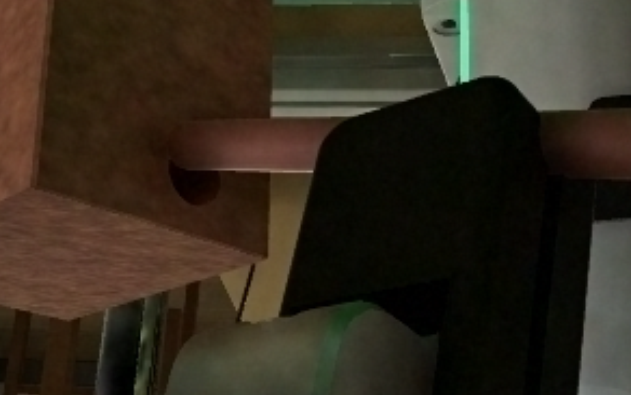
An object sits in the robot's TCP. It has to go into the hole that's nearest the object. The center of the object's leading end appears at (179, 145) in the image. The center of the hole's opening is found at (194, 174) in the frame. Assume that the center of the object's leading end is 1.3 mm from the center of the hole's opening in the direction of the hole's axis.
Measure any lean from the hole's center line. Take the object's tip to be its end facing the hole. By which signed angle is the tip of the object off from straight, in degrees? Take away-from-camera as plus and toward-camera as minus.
+8.3°
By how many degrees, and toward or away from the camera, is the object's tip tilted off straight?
8.3 degrees, away from the camera.
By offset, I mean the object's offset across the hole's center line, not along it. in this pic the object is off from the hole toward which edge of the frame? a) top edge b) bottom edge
a
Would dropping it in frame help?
Yes
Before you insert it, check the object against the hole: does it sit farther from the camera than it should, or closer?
Closer
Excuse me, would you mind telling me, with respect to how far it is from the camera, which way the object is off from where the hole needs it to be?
Too near the camera
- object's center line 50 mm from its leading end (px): (514, 144)
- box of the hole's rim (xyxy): [169, 142, 219, 206]
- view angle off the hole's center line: 43.9°
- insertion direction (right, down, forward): [-0.66, 0.25, 0.71]
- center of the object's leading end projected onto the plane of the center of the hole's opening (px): (172, 148)
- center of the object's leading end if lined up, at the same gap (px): (201, 171)
